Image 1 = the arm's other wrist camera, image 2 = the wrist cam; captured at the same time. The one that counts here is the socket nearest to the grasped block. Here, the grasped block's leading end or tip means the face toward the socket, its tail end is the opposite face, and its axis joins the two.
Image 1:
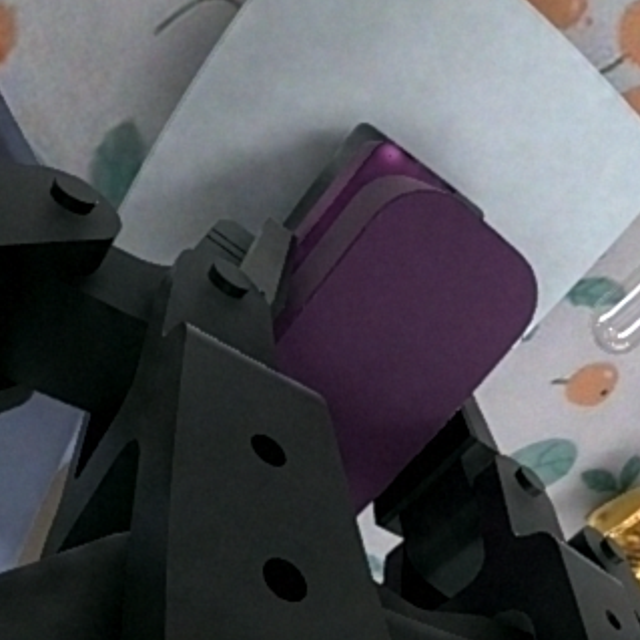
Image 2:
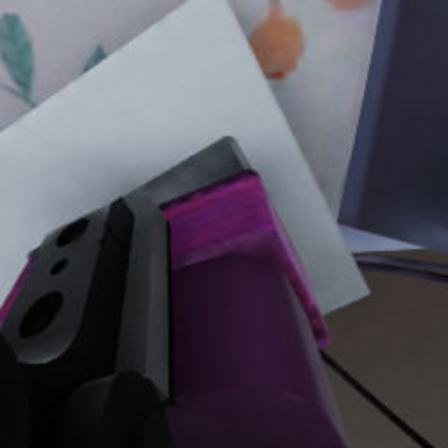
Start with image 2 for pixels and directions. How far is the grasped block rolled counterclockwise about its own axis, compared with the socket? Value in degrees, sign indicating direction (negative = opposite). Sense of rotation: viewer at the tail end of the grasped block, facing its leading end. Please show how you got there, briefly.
Across its leading end, its midline runs from (62, 296) to (282, 222)
Matched to the socket, that would run from (65, 299) to (280, 218)
So it's rolled about 2° clockwise
Final answer: -2

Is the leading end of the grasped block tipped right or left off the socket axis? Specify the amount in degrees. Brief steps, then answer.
Leading end at (157, 264)
10 mm back along its center line: (153, 296)
If it were straight, that would be at (159, 291)
The difference has a component of 6.2 px left
At about 4.39 px/mm, that's 6.2 / 4.39 = 1.4 mm
Its tail end leans asin(1.4 / 10) = 8° that way, so its leading end points right
Final answer: Right, 8 degrees

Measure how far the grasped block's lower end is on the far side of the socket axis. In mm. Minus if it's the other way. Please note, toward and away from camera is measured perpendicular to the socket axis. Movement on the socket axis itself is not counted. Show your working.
Image 2: leading end at (157, 264), socket at (155, 245)
Image 1: leading end at (335, 305), socket at (335, 282)
Let g be the gap along the axis, d the offset away from image 2's camera, and s the offset to the right in image 2
s ≈ 0.3 mm
In image 2 it looks 4.7 mm out along the axis: 0.55 g + 0.84 d = 4.7
In image 1 it looks 4.8 mm out along the axis: 0.46 g - 0.81 d + 0.36 s = 4.8
Solving: g = 9.3 mm, d = -0.5 mm
Final answer: -0.5

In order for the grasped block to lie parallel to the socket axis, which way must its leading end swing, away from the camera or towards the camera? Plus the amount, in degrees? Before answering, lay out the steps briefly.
If it were straight, the grasped block would be seen about 36° from end-on
It's seen about 46° from end-on
Its tail end leans 46 - 36 = 10° away from the camera, so its leading end points towards the camera
Final answer: Away, 10 degrees
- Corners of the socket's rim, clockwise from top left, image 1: (362, 117), (488, 215), (316, 408), (198, 344)
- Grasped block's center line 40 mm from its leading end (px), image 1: (355, 394)
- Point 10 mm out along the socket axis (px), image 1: (335, 304)
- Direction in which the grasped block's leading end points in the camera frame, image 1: [-0.13, -0.31, 0.94]
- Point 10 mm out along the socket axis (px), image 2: (156, 267)
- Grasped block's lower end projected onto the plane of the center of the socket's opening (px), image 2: (156, 244)
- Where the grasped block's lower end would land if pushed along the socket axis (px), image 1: (334, 284)
